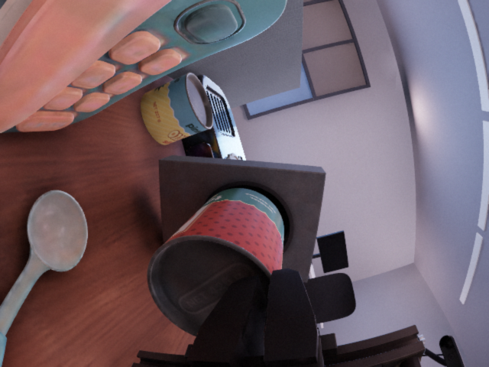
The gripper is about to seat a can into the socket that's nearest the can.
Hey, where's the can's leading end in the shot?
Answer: (240, 229)
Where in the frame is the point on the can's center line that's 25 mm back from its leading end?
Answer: (233, 244)
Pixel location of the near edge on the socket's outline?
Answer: (261, 188)
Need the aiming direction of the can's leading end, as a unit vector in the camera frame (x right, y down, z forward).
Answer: [0.17, -0.23, 0.96]
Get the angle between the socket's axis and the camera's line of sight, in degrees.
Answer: 26°
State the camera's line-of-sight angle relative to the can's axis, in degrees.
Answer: 27°
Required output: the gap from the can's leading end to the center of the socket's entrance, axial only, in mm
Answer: 5.1 mm
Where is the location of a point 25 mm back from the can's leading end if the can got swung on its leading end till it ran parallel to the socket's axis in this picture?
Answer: (234, 245)
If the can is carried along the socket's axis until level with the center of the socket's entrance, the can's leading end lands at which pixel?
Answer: (241, 226)
